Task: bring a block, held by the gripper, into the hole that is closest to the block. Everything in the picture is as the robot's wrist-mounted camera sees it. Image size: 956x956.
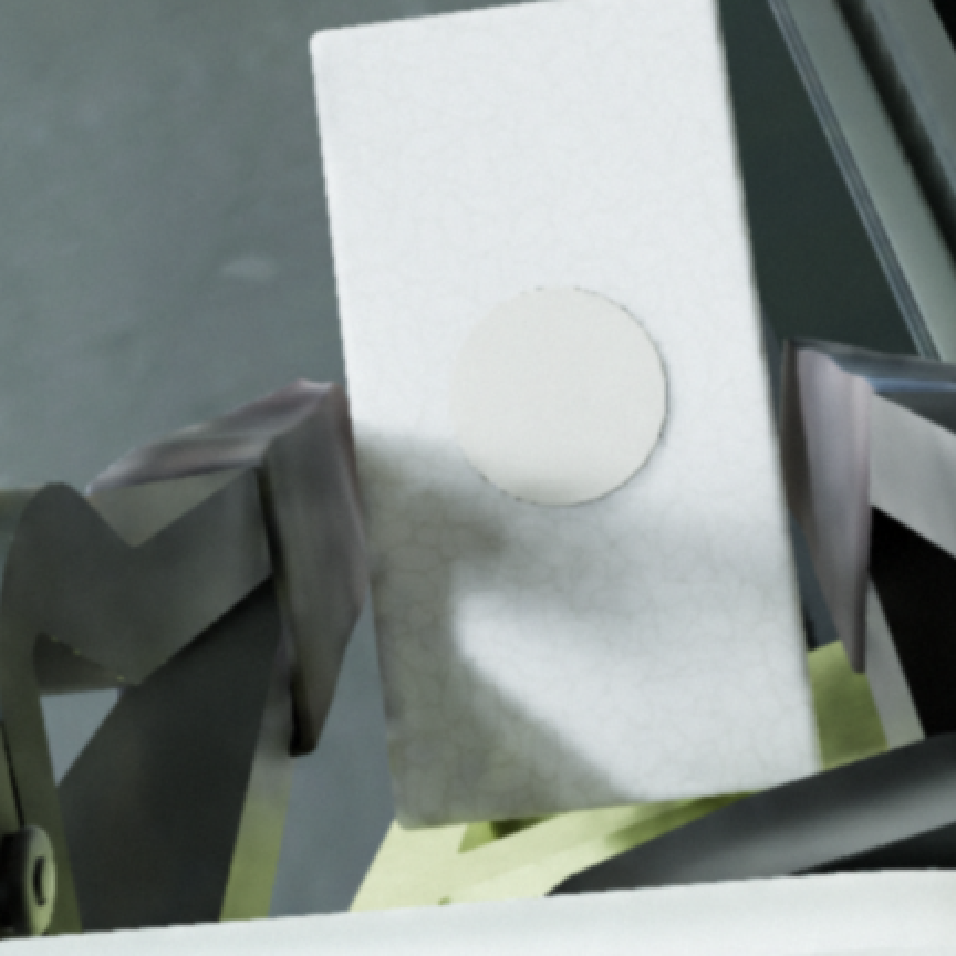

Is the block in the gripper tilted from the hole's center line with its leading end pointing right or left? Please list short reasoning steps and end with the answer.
Leading end at (613, 786)
50 mm back along its center line: (545, 234)
If it were straight, that would be at (406, 266)
The difference has a component of 141.9 px right
At about 10.97 px/mm, that's 141.9 / 10.97 = 12.9 mm
Its back end leans asin(12.9 / 50) = 15° that way, so its leading end points left
So: left

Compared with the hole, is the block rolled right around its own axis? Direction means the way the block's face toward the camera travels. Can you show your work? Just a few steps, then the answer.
Across its leading end, its midline runs from (412, 810) to (816, 763)
Matched to the hole, that would run from (413, 809) to (816, 764)
So it's rolled about 2° right
So: yes

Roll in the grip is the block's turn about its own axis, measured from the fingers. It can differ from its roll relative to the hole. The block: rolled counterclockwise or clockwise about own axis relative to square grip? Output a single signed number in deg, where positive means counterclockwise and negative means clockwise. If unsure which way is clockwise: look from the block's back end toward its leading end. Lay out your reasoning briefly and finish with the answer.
Across its leading end, its midline runs from (412, 810) to (816, 763)
Square in the fingers, that would run from (411, 811) to (815, 762)
So it's rolled about 2° clockwise
So: -2

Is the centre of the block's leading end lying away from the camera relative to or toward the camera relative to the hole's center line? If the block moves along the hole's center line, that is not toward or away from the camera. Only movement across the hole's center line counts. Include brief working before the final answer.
Leading end at (613, 786), hole at (620, 866)
Gap along the axis ≈ 6.0 mm
Pushed straight in, it lands at (638, 850)
Its miss has a component of 7.3 px away from the camera
Scale that way ≈ 3.36 px/mm
Offset = 7.3 / 3.36 = 2.2 mm
So: away

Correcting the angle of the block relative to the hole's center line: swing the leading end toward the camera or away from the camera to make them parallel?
away

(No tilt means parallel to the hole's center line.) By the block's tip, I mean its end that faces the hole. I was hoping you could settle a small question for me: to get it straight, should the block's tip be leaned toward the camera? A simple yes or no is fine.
No

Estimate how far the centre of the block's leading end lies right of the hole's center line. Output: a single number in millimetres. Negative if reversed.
1.9

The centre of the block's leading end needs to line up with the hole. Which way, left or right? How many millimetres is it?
left, 1.9 mm

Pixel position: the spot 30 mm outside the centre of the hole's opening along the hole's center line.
(494, 547)

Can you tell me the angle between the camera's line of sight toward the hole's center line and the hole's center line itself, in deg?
73°

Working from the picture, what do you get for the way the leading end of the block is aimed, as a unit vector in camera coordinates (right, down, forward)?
[0.12, 0.99, -0.11]

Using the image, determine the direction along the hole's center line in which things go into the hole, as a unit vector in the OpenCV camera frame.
[0.37, 0.93, -0.03]

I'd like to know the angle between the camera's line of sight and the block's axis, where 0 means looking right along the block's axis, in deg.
80°
